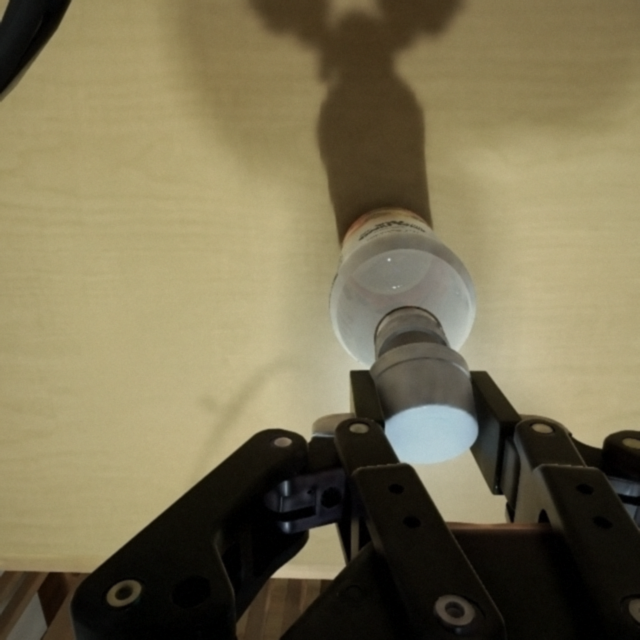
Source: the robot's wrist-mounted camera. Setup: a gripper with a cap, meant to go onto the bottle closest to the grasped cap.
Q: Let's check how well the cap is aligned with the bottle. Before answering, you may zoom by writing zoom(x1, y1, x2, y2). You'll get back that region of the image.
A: zoom(320, 300, 510, 490)
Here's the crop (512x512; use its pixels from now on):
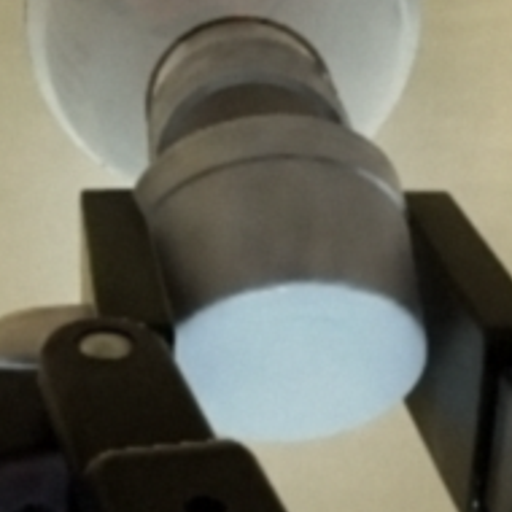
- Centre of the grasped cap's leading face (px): (262, 209)
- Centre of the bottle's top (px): (252, 161)
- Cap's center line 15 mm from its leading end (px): (280, 309)
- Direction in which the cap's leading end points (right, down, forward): [0.01, -0.66, 0.75]
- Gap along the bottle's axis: 12.9 mm
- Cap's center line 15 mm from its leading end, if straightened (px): (275, 266)
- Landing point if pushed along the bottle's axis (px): (252, 167)
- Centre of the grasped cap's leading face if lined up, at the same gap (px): (262, 202)
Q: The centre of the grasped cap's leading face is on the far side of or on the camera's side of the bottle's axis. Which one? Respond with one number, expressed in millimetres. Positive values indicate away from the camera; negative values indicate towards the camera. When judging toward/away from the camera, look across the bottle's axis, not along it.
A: +0.9
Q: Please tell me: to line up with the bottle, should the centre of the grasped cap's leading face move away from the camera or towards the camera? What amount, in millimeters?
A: 0.9 mm towards
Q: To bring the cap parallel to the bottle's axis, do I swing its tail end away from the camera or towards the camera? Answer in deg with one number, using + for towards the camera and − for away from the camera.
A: +24
